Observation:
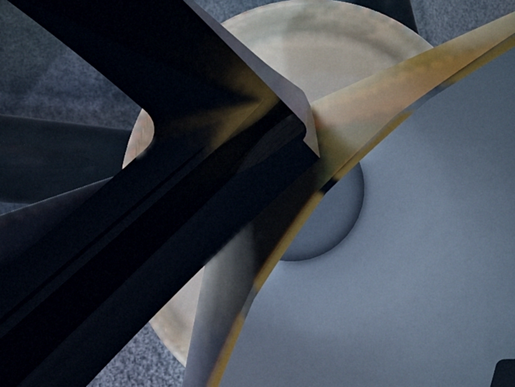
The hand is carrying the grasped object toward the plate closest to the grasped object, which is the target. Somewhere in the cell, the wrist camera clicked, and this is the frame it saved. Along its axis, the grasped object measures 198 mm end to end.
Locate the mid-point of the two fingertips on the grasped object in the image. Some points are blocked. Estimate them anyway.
(412, 239)
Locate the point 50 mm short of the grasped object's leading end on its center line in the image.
(315, 208)
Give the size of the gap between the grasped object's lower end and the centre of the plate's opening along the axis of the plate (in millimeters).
14.2 mm
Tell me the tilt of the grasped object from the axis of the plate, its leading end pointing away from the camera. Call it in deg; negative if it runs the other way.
6
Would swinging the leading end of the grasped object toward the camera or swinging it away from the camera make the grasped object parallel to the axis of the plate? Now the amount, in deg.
toward, 6°
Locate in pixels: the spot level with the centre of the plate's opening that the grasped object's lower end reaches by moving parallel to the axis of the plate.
(285, 191)
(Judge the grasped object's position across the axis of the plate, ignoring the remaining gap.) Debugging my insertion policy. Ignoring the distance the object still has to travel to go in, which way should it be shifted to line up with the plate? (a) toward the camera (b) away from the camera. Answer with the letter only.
b
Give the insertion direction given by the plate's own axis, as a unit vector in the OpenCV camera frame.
[-0.18, 0.00, 0.98]
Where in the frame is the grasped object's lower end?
(293, 191)
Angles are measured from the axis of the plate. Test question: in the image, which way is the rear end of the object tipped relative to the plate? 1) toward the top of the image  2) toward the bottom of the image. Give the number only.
2
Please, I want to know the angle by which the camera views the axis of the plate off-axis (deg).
19°
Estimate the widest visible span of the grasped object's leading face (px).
145 px
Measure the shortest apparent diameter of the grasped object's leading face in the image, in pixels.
141 px
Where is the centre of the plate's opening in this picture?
(326, 207)
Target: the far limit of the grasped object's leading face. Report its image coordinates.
(364, 194)
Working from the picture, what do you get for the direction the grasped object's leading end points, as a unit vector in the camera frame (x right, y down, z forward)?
[-0.06, -0.12, 0.99]
